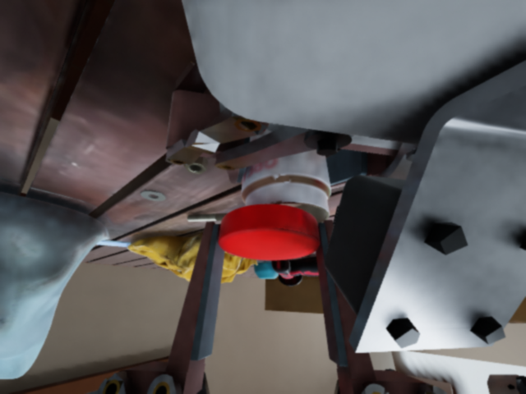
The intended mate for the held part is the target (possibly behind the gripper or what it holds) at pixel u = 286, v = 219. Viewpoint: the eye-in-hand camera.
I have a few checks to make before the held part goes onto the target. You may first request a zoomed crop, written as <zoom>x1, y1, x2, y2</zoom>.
<zoom>170, 170, 390, 390</zoom>
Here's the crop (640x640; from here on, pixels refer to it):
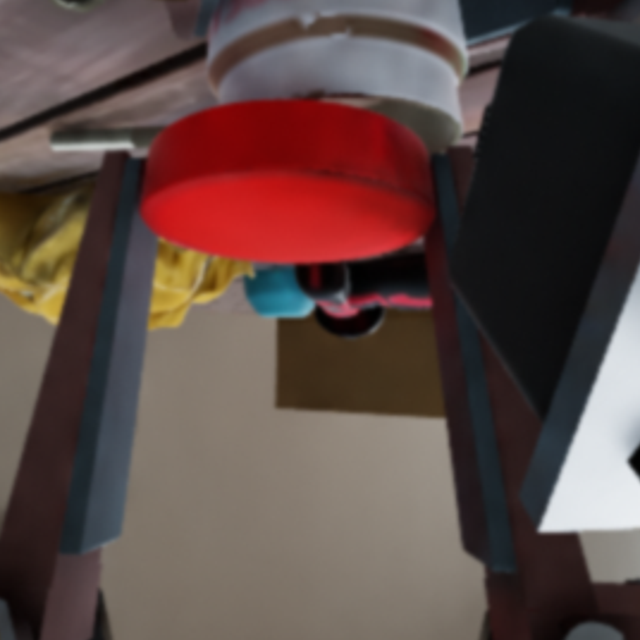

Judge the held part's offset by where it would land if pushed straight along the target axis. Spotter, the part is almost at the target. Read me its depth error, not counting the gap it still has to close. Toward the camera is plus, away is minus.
+3.2 mm

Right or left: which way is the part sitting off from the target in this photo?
left

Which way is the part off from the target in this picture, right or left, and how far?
Left, 10.7 mm

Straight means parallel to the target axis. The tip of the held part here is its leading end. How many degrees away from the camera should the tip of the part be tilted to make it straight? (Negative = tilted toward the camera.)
-6°

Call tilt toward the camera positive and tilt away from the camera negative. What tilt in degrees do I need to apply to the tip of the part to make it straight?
+6°
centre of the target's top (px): [338, 144]
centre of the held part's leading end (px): [287, 166]
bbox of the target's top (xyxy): [218, 94, 463, 179]
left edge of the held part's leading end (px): [152, 167]
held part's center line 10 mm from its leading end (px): [286, 214]
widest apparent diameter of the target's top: 246 px
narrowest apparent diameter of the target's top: 83 px
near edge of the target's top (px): [342, 94]
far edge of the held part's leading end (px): [292, 212]
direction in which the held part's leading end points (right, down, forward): [0.02, -0.85, 0.53]
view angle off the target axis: 70°
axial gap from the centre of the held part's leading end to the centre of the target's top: 5.5 mm
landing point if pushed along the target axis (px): [286, 141]
